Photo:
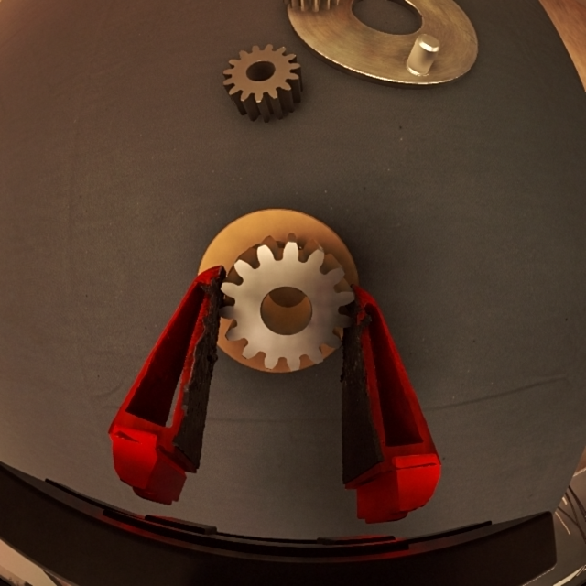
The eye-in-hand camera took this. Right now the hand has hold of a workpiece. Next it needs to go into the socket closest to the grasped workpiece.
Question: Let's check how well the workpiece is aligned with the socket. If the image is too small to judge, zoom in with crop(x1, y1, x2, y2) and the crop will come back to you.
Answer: crop(210, 210, 440, 440)
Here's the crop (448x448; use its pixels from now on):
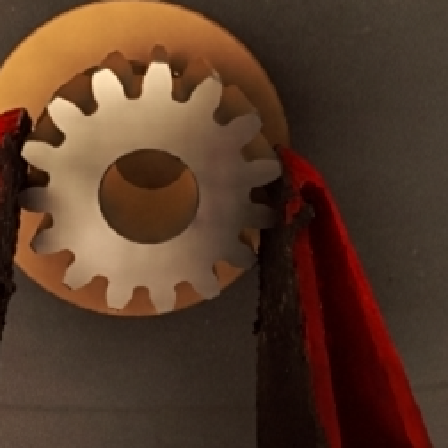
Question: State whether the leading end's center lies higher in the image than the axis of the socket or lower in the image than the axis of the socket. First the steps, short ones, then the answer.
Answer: Leading end at (151, 152), socket at (126, 161)
Gap along the axis ≈ 9.8 mm
Pushed straight in, it lands at (155, 148)
Its miss has a component of 13.0 px toward the top of the picture
Scale that way ≈ 4.65 px/mm
Offset = 13.0 / 4.65 = 2.8 mm
So: higher
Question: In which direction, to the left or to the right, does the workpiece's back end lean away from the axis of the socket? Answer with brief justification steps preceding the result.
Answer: Leading end at (151, 152)
20 mm back along its center line: (149, 186)
If it were straight, that would be at (139, 163)
The difference has a component of 9.9 px to the right
At about 6.14 px/mm, that's 9.9 / 6.14 = 1.6 mm
Its back end leans asin(1.6 / 20) = 5° that way, so its leading end points to the left
So: right
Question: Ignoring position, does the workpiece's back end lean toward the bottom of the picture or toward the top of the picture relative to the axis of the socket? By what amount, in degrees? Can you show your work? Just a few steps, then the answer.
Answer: Leading end at (151, 152)
20 mm back along its center line: (149, 186)
If it were straight, that would be at (139, 163)
The difference has a component of 23.1 px toward the bottom of the picture
At about 6.13 px/mm, that's 23.1 / 6.13 = 3.8 mm
Its back end leans asin(3.8 / 20) = 11° that way, so its leading end points toward the top of the picture
So: 11° down
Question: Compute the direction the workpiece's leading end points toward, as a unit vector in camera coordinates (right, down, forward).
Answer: [0.00, -0.29, 0.96]
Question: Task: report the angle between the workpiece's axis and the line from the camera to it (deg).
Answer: 16
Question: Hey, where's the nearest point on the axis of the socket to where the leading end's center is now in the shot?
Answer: (119, 166)
